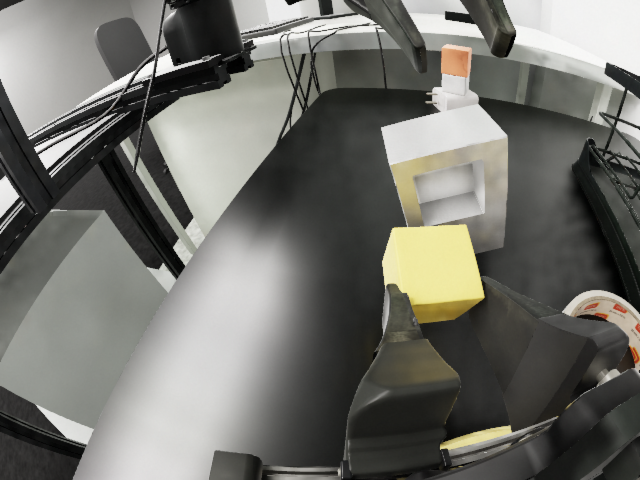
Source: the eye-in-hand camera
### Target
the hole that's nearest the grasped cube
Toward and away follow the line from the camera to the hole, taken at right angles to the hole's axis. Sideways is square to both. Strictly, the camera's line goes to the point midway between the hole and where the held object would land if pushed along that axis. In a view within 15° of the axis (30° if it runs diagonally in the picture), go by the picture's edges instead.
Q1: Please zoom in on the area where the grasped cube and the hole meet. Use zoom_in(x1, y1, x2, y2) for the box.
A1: zoom_in(260, 140, 510, 390)
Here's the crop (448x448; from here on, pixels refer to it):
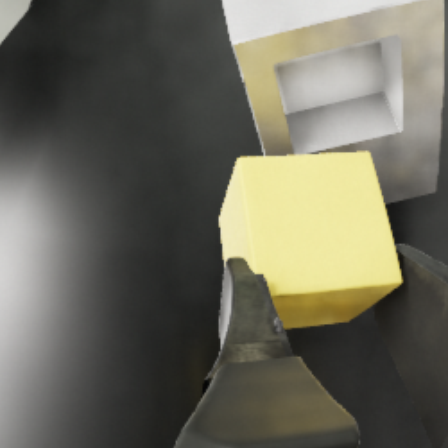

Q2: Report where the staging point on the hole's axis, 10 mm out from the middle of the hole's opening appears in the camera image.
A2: [353, 121]

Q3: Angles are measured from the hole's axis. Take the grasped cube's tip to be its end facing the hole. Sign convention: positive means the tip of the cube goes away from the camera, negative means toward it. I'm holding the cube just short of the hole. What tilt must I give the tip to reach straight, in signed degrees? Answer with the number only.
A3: 15

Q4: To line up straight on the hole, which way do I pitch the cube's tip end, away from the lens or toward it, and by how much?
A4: Away from the lens, 15°

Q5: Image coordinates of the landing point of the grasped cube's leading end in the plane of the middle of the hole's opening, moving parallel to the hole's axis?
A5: [275, 122]

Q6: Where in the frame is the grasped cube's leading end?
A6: [289, 186]

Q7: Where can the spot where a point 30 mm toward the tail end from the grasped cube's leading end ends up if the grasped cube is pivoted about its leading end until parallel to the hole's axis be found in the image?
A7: [307, 283]

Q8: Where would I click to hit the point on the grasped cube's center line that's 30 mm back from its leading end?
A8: [309, 295]

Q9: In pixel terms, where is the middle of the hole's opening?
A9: [344, 99]

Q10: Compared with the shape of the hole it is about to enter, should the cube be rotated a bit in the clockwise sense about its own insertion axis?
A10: No

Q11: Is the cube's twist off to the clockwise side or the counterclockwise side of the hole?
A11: clockwise

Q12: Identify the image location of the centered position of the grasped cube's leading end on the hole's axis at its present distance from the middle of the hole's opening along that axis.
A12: [368, 161]

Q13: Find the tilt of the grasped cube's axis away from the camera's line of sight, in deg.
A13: 65°
